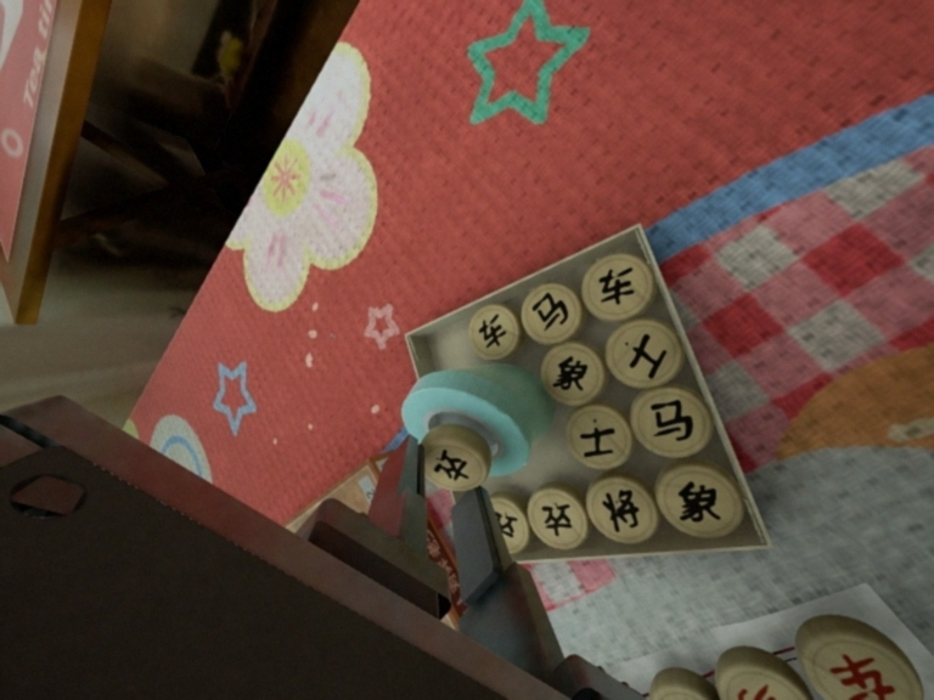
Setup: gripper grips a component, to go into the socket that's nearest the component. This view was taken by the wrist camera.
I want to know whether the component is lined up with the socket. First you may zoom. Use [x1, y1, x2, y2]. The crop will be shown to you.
[400, 390, 540, 530]
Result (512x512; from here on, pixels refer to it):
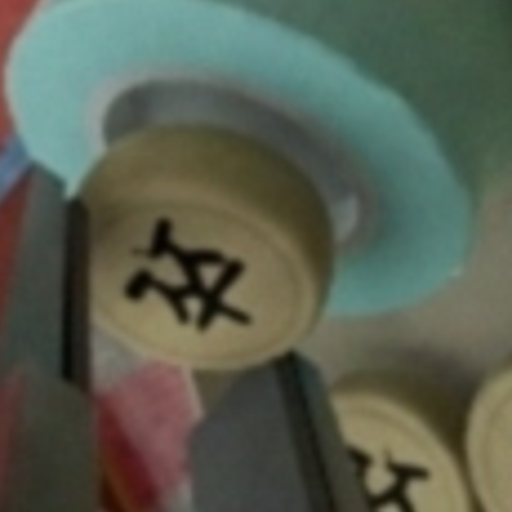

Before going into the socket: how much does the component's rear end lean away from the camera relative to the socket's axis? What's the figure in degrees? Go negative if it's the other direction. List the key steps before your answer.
If it were straight, the component would be seen about 60° from end-on
It's seen about 46° from end-on
Its rear end leans 60 - 46 = 14° nearer to the camera, so its leading end points further from the camera
=> -14

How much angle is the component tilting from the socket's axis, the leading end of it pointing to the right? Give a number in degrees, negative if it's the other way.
-6

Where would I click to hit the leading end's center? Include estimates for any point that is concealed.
x=210, y=208

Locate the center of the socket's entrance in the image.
x=227, y=171

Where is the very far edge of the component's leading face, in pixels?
x=179, y=286

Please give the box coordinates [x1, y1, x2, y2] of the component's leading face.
[91, 113, 333, 295]

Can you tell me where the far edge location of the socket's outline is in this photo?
x=200, y=233

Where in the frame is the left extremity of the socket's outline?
x=104, y=115

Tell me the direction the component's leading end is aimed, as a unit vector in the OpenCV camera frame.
[0.17, -0.50, 0.85]

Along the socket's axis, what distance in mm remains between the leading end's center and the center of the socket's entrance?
5.2 mm

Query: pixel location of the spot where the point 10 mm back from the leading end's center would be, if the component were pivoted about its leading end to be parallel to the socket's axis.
x=176, y=287

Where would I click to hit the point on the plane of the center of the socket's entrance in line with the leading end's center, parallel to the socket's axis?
x=227, y=170
